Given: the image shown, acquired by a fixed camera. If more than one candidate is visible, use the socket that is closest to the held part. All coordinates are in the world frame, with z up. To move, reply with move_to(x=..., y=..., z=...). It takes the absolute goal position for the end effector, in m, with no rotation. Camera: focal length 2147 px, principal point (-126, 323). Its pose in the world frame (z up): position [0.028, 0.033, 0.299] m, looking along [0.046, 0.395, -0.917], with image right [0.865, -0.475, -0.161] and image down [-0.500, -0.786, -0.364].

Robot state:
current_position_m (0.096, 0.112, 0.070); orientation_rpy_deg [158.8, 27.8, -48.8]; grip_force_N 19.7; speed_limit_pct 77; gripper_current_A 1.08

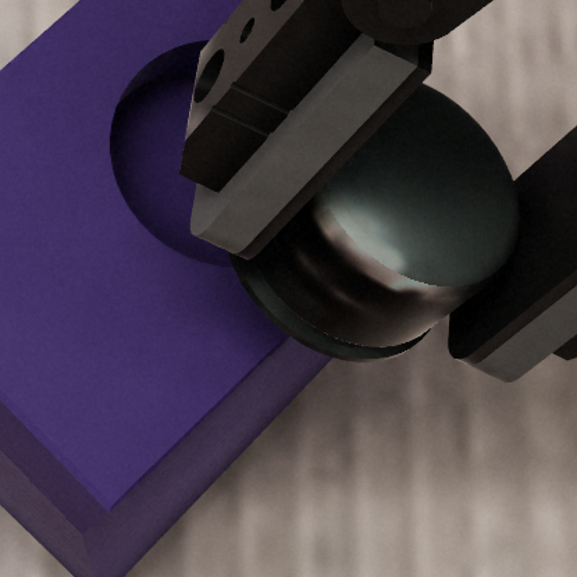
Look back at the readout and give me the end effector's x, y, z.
(0.096, 0.112, 0.070)
